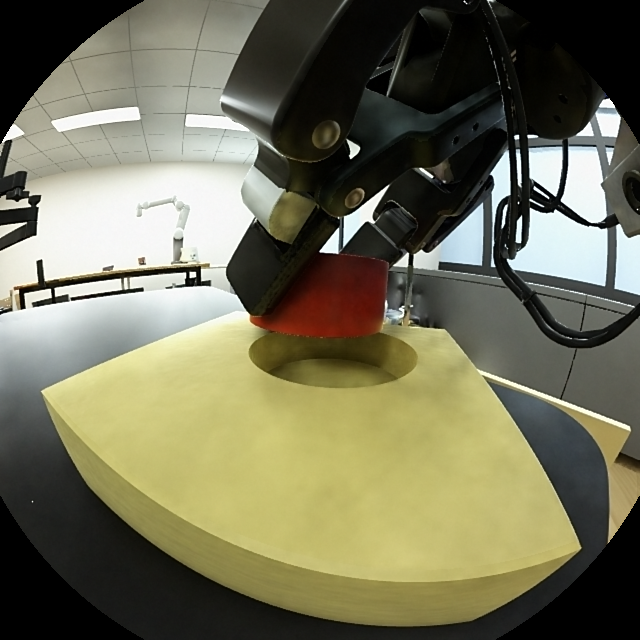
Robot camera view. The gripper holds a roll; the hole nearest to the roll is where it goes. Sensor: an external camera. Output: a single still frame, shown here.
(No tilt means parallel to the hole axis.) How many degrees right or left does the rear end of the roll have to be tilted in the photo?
2.2° left.
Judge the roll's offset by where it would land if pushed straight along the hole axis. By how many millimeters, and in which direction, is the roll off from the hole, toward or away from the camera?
20 mm away from the camera
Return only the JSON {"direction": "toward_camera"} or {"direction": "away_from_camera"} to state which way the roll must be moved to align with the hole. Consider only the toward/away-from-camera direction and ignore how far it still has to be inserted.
{"direction": "toward_camera"}
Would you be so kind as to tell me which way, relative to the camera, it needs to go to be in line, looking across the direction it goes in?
Toward the camera
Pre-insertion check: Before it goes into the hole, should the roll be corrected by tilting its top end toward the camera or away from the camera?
Its top end should be tilted 3.0° toward the camera.
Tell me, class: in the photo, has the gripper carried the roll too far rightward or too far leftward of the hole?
It has carried it too far leftward.
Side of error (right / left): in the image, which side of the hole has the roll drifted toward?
Left
